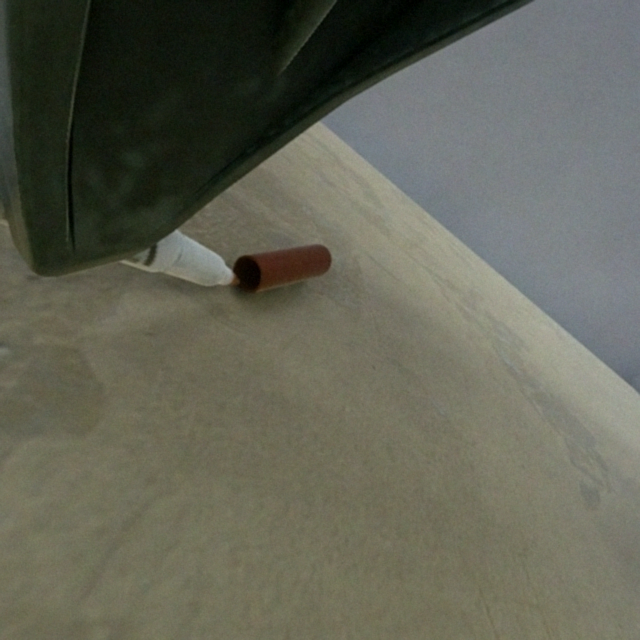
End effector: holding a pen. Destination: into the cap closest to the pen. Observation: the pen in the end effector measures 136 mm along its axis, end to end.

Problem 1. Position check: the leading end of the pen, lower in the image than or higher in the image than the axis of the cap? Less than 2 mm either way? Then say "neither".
neither
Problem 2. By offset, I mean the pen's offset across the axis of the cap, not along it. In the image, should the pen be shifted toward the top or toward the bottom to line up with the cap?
Toward the top
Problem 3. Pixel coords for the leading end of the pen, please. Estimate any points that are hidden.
(237, 281)
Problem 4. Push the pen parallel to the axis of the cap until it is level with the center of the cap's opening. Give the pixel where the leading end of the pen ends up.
(246, 280)
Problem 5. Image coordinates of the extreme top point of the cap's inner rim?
(243, 257)
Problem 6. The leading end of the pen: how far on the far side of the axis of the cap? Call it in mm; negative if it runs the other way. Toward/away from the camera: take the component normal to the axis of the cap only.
+1.0
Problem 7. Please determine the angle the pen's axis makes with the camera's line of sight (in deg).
25.9°
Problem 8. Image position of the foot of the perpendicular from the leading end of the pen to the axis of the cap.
(238, 276)
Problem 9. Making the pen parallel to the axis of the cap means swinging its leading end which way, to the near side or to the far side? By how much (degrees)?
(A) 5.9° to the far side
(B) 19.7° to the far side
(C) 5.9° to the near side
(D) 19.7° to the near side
D
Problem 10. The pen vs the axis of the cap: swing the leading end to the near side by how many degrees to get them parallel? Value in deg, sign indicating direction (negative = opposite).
+19.7
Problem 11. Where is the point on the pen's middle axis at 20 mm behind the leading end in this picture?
(201, 265)
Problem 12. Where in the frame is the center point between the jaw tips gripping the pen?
(123, 200)
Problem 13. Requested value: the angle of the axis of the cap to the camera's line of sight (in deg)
39.4°
